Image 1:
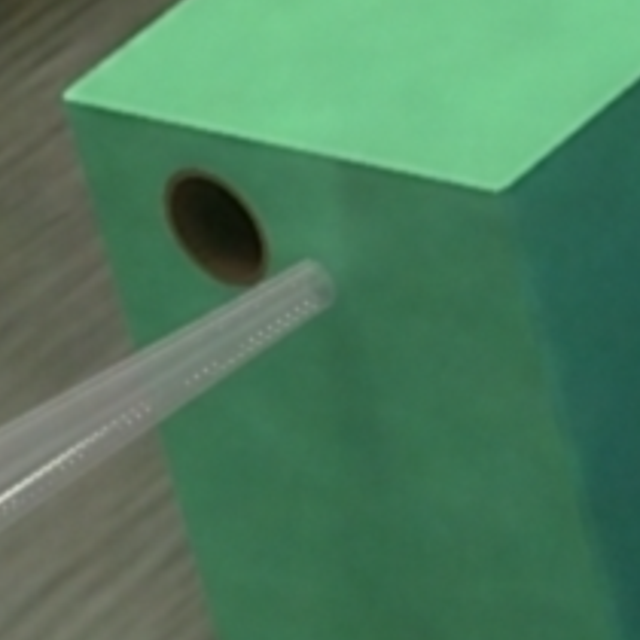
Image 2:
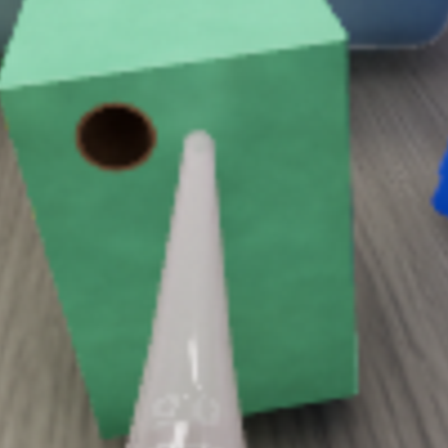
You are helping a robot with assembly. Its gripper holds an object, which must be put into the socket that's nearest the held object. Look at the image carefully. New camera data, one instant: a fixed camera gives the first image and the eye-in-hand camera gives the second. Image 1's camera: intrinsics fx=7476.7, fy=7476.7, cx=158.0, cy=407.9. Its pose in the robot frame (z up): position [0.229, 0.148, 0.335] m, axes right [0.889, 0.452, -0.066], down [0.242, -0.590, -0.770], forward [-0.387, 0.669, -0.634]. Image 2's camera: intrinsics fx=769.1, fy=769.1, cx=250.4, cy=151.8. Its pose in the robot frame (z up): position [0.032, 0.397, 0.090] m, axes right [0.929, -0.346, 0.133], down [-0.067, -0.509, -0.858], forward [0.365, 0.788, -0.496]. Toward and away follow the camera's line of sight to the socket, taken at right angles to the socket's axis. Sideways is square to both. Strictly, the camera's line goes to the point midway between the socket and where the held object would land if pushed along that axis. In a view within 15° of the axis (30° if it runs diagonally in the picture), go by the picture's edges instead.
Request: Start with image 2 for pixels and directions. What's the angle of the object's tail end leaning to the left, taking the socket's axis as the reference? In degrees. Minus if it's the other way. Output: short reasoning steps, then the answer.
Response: Leading end at (199, 144)
30 mm back along its center line: (191, 328)
If it were straight, that would be at (229, 345)
The difference has a component of 37.4 px to the left
At about 13.53 px/mm, that's 37.4 / 13.53 = 2.8 mm
Its tail end leans asin(2.8 / 30) = 5° that way, so its leading end points to the right
Final answer: 5
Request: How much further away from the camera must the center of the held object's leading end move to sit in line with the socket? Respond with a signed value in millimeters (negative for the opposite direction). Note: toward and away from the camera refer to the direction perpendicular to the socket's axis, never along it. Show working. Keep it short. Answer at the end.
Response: Image 2: leading end at (199, 144), socket at (116, 138)
Image 1: leading end at (317, 282), socket at (216, 228)
Let g be the gap along the axis, d the offset away from image 2's camera, and s the offset to the right in image 2
s ≈ 8.8 mm
In image 2 it looks 0.3 mm out along the axis: 0.5 g + 0.86 d - 0.09 s = 0.3
In image 1 it looks -2.8 mm out along the axis: 0.81 g + 0.39 d - 0.43 s = -2.8
Solving: g = 0.8 mm, d = 0.8 mm
Final answer: -0.8
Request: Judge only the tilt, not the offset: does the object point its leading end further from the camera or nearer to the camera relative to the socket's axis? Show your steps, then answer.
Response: If it were straight, the object would be seen about 31° from end-on
It's seen about 27° from end-on
Its tail end leans 31 - 27 = 4° nearer to the camera, so its leading end points further from the camera
Final answer: Further
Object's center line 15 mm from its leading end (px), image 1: (143, 389)
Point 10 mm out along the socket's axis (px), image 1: (113, 310)
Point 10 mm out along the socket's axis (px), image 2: (114, 189)
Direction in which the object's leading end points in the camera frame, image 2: [-0.04, -0.46, 0.89]
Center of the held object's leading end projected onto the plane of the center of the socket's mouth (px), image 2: (198, 140)
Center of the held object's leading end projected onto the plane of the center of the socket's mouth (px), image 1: (326, 275)
